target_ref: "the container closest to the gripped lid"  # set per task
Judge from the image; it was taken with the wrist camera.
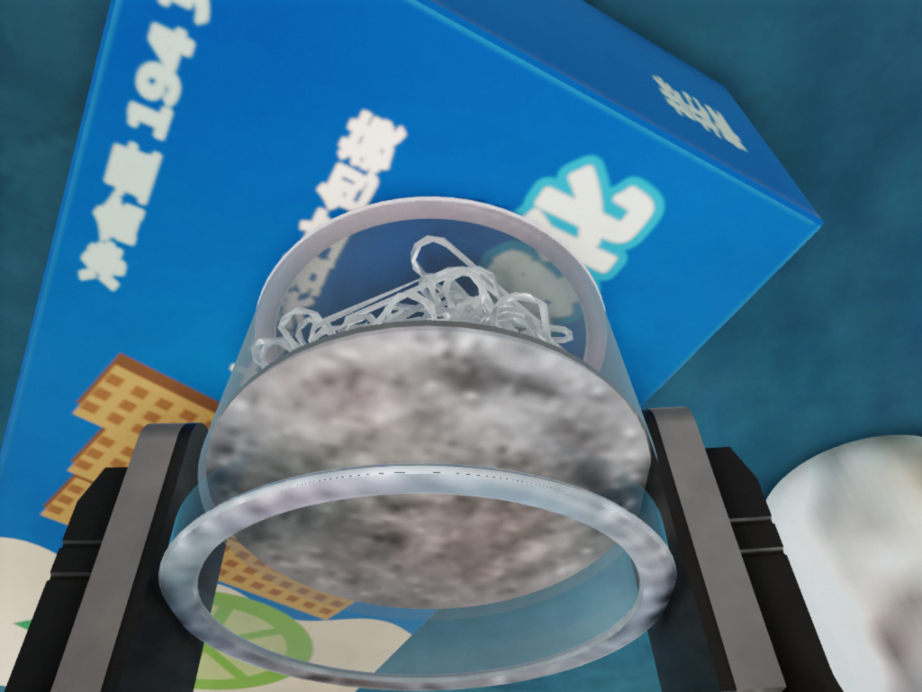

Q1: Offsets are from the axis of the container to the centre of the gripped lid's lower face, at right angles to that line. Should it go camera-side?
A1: Yes.

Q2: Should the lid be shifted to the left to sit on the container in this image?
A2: No

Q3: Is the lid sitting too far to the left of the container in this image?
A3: Yes

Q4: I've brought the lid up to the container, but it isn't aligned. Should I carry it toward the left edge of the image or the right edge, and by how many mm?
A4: The right edge, 1.0 mm

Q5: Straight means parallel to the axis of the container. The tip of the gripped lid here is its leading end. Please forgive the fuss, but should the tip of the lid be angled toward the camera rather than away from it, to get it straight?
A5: No

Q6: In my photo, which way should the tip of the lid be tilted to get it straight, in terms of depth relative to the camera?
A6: Away from the camera

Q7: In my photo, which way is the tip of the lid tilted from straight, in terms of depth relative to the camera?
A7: Toward the camera
